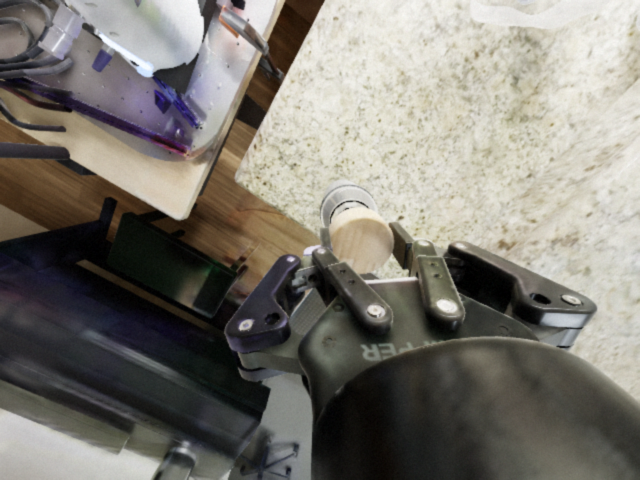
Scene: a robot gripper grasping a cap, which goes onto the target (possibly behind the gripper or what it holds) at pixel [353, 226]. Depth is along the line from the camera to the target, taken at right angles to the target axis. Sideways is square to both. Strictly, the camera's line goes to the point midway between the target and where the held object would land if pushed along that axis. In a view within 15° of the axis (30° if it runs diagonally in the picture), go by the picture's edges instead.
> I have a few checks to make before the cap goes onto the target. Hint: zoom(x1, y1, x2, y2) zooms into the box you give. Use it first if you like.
zoom(310, 180, 420, 290)
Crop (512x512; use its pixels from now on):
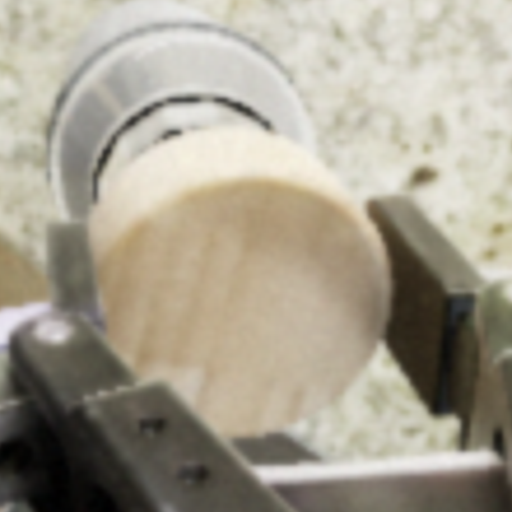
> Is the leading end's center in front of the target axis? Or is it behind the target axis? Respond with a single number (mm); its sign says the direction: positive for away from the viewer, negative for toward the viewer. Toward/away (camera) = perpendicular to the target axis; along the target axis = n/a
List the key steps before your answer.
Leading end at (215, 256), target at (202, 218)
Gap along the axis ≈ 25.5 mm
Pushed straight on, it lands at (201, 220)
Its miss has a component of 2.4 px away from the viewer
Scale that way ≈ 4.65 px/mm
Offset = 2.4 / 4.65 = 0.5 mm
Final answer: 0.5
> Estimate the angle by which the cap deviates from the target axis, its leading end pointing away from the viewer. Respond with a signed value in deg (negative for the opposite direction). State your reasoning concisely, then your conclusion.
Leading end at (215, 256)
20 mm back along its center line: (238, 307)
If it were straight, that would be at (230, 292)
The difference has a component of 17.0 px away from the viewer
At about 5.75 px/mm, that's 17.0 / 5.75 = 3.0 mm
Its rear end leans asin(3.0 / 20) = 9° that way, so its leading end points toward the viewer
Final answer: -9
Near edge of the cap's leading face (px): (168, 137)
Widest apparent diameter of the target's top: 209 px
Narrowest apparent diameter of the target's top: 197 px
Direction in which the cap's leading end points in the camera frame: [-0.03, -0.43, 0.90]
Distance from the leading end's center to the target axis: 0.6 mm
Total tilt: 9°
